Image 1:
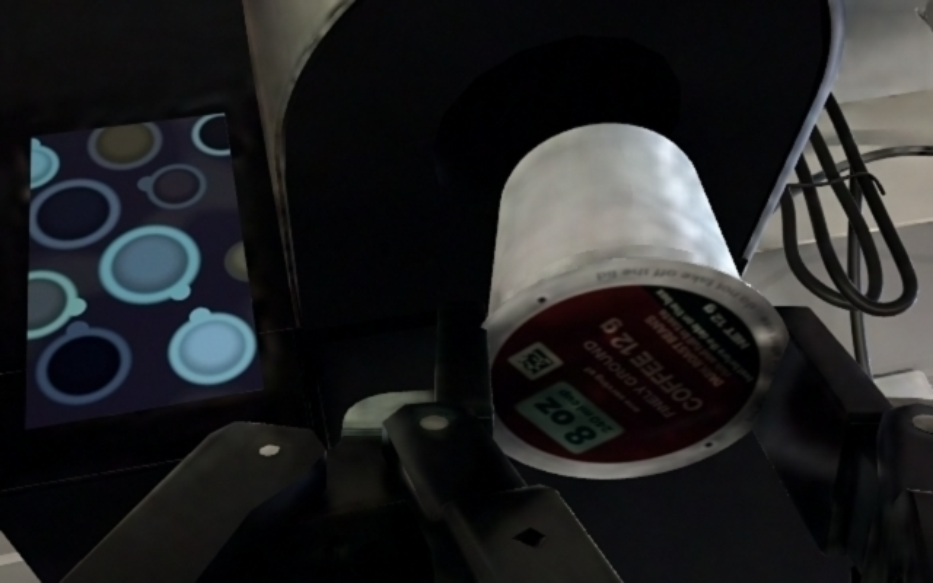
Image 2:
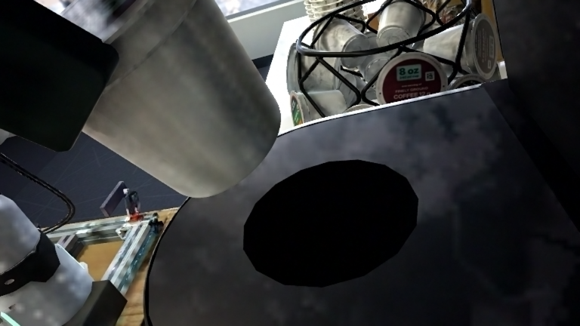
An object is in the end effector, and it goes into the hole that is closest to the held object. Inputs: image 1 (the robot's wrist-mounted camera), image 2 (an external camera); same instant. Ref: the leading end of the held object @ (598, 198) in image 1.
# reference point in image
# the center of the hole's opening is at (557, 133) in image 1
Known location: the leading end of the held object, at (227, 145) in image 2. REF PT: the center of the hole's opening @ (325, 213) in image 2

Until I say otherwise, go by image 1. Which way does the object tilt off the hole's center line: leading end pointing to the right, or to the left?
right

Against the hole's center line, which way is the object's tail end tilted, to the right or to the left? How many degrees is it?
8° left

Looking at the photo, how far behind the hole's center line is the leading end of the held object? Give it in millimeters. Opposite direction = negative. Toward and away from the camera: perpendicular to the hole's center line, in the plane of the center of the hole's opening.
-19.4

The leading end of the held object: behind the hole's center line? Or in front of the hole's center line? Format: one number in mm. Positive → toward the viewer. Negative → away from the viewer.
19.4

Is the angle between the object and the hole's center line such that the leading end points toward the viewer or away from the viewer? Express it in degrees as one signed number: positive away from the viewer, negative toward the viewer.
16

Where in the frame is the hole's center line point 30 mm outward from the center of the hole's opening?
(598, 242)

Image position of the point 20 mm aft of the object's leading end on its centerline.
(608, 271)

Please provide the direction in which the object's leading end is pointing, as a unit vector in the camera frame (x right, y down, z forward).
[0.00, -0.69, 0.72]

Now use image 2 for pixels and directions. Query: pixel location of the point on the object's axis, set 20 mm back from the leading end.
(178, 94)

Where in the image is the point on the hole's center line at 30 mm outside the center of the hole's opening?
(299, 134)

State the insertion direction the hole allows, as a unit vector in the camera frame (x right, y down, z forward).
[0.29, 0.80, 0.53]

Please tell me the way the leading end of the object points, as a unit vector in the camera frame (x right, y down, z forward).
[0.49, 0.58, 0.65]

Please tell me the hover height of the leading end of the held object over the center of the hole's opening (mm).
33.5

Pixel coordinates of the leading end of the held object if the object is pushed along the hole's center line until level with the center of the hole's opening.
(266, 232)

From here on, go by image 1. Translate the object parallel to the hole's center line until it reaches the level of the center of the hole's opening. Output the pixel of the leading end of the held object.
(549, 71)
